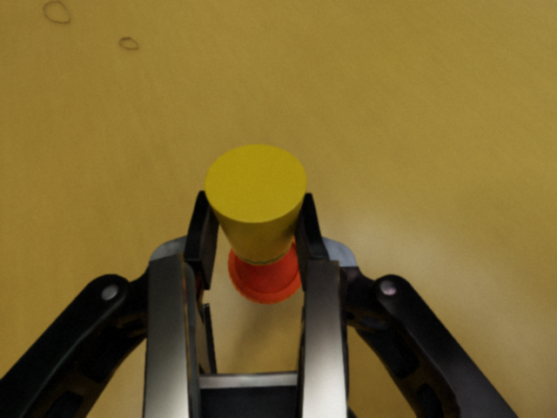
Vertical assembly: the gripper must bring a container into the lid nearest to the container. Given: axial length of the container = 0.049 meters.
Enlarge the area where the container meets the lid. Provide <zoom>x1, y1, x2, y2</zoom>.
<zoom>160, 120, 340, 300</zoom>
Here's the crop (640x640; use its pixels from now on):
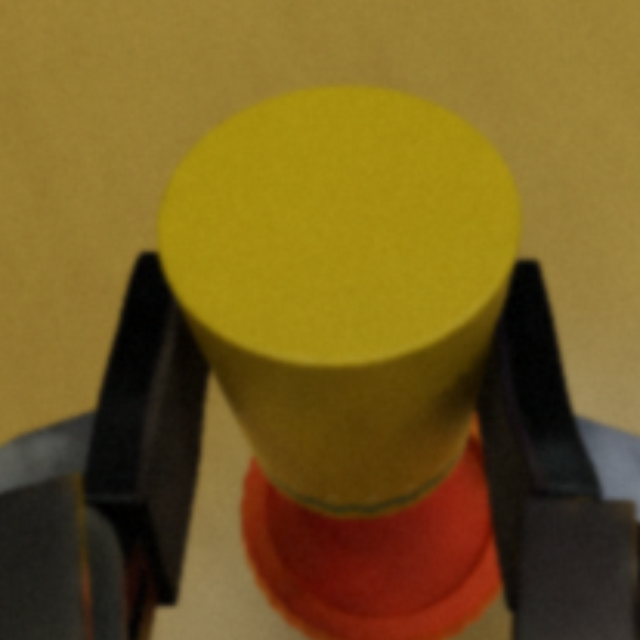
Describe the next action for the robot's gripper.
Tilt the container's top 7.0° toward the camera, pivoting on its lower end. Shift the container 2.6 mm right and 7.1 mm toward the camera. Then push it straight in.
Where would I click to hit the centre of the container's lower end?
(360, 416)
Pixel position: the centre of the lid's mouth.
(381, 498)
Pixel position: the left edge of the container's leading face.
(248, 424)
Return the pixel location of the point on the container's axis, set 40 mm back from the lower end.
(344, 257)
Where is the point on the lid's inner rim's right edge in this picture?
(495, 489)
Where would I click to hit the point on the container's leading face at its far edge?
(354, 324)
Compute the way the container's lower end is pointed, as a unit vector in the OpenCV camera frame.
[0.00, 0.57, 0.82]
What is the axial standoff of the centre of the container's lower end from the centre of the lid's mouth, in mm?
20.3 mm
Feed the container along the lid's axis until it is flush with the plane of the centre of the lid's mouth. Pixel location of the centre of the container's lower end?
(363, 459)
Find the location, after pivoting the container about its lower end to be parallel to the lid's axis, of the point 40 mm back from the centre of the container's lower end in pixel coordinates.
(349, 291)
